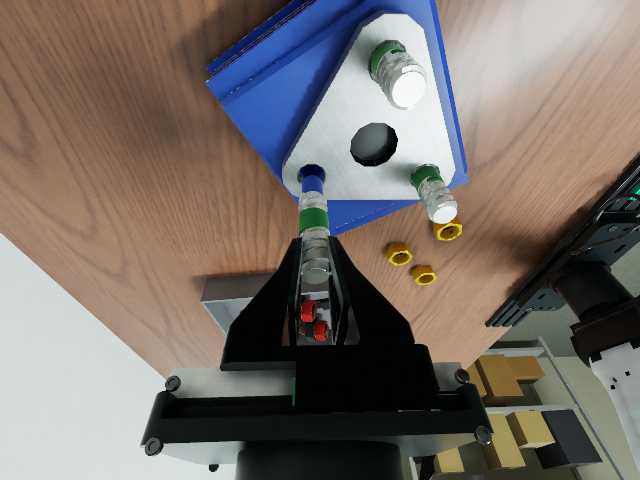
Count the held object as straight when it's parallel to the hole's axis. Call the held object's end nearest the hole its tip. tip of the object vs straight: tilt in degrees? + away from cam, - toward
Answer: -4°
